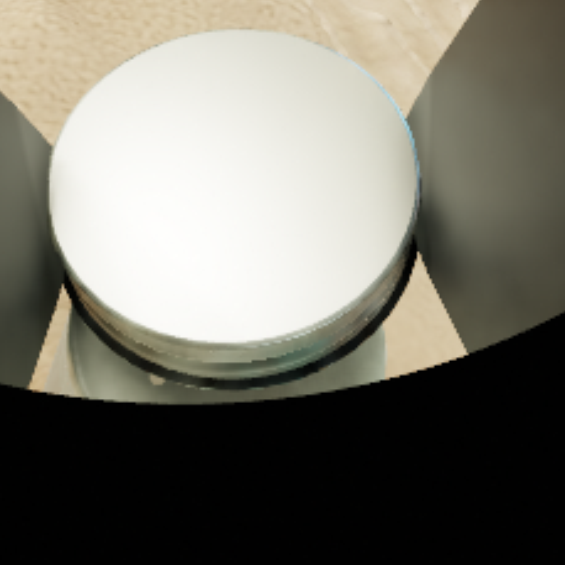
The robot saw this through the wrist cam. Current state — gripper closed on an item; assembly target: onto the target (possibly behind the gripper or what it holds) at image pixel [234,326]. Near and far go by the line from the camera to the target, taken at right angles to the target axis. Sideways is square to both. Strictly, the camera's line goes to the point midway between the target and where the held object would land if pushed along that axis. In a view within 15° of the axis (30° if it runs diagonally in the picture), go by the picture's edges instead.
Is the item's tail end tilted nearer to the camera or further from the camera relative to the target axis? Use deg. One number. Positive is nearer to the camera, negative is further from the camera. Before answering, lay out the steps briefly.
Lower end at x=237, y=214
10 mm back along its center line: x=233, y=169
If it were straight, that would be at x=257, y=168
The difference has a component of 9.2 px nearer to the camera
At about 7.26 px/mm, that's 9.2 / 7.26 = 1.3 mm
Its tail end leans asin(1.3 / 10) = 7° that way, so its lower end points further from the camera
So: 7
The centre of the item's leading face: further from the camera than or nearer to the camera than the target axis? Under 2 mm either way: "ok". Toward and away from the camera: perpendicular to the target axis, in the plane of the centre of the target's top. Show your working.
Lower end at x=237, y=214, target at x=234, y=326
Gap along the axis ≈ 6.2 mm
Pushed straight on, it lands at x=227, y=238
Its miss has a component of 75.8 px further from the camera
Scale that way ≈ 7.2 px/mm
Offset = 75.8 / 7.2 = 10.5 mm
So: further
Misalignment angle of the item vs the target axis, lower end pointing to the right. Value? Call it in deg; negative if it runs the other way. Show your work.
Lower end at x=237, y=214
10 mm back along its center line: x=233, y=169
If it were straight, that would be at x=257, y=168
The difference has a component of 21.2 px to the left
At about 8.97 px/mm, that's 21.2 / 8.97 = 2.4 mm
Its tail end leans asin(2.4 / 10) = 14° that way, so its lower end points to the right
So: 14
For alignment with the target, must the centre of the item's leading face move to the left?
no
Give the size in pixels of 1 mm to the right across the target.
8.4
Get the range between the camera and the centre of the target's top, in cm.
10.5 cm
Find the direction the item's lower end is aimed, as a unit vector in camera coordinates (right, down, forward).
[0.01, 0.54, 0.84]
